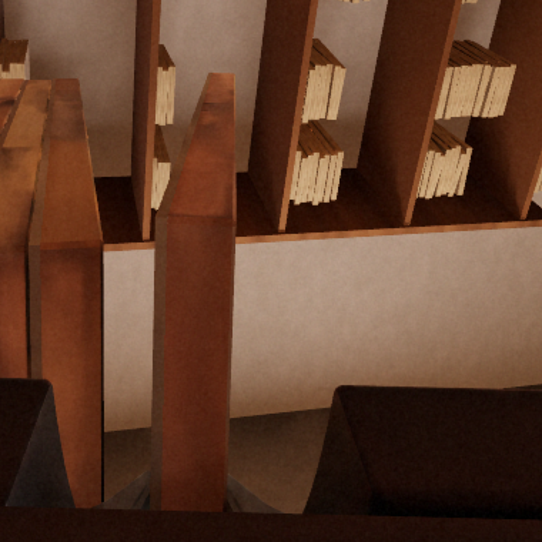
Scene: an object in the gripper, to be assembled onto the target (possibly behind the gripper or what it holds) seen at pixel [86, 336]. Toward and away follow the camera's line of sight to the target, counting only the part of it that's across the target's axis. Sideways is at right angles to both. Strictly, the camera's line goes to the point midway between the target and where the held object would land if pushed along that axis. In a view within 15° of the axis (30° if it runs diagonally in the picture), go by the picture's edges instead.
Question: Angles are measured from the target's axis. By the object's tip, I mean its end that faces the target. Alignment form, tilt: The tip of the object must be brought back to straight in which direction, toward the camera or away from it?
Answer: The tip must be brought back 13° toward the camera.
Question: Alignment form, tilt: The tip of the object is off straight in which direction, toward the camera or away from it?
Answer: The tip is off straight by 13° away from the camera.
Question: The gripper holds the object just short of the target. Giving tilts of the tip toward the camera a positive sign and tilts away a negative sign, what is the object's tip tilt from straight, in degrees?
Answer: -13°
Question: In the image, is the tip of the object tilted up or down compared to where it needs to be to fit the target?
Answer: up
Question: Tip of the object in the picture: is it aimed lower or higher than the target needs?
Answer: higher
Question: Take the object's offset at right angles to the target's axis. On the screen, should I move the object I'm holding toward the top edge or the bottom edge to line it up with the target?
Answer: top
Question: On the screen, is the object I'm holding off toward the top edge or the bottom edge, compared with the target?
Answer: bottom
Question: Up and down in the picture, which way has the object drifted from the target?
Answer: Down
